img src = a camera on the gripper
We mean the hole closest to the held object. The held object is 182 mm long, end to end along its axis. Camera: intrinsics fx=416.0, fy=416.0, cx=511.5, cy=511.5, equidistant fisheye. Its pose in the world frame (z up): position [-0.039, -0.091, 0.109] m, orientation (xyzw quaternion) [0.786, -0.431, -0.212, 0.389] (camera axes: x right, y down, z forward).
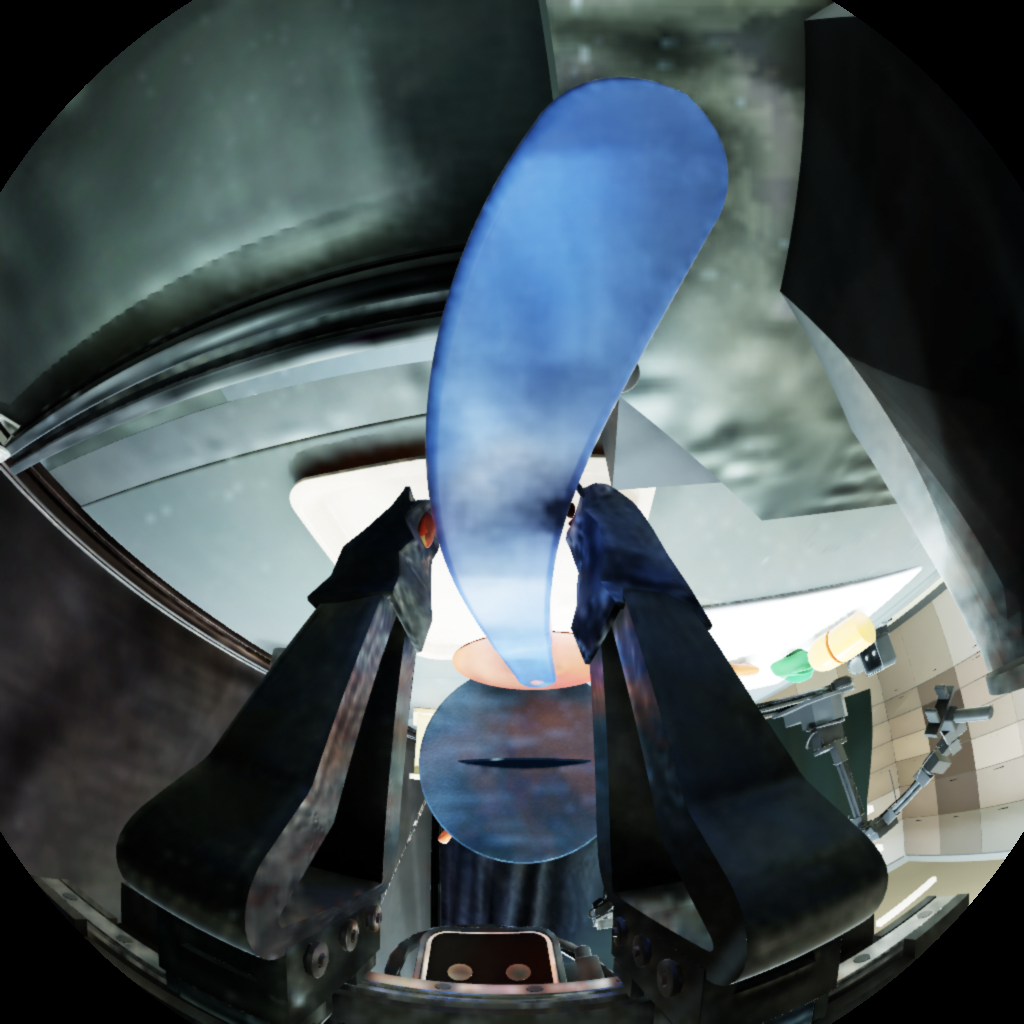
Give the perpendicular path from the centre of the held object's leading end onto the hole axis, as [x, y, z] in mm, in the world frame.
[-2.8, 4.0, 31.4]

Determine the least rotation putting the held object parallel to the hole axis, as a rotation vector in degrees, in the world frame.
[2, -4, 1]

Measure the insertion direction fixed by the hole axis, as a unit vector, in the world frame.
[-0.82, -0.57, 0.00]

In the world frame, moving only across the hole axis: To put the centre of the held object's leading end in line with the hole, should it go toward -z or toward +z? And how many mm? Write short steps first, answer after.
Move to the right ≈ -4.8 mm, along [0.57, -0.82, 0.00]
Move toward the bottom of the picture ≈ 31.4 mm, along [0.00, 0.00, 1.00]
z: -4.8 × 0.0 + 31.4 × 1.0 = 31.4 mm
=> +z, 31.4 mm

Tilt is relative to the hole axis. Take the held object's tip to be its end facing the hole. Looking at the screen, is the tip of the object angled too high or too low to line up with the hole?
Too low

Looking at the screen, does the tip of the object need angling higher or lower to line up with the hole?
Higher

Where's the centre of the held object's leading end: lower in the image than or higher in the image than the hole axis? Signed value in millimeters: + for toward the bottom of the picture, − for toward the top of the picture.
-31.4

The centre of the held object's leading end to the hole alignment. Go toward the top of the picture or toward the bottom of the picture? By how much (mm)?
down, 31.4 mm

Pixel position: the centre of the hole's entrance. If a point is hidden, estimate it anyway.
(524, 763)

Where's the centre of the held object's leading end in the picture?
(535, 689)

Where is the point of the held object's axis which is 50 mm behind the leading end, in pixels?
(538, 642)

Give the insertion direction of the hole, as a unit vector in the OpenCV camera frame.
[0.04, 0.61, 0.79]

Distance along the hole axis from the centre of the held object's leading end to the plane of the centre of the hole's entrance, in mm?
Can't tell exactly when looking along the axis: about 0 to 9 mm. A side view would settle it.

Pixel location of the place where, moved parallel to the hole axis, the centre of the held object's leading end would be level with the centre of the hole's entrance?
(535, 690)
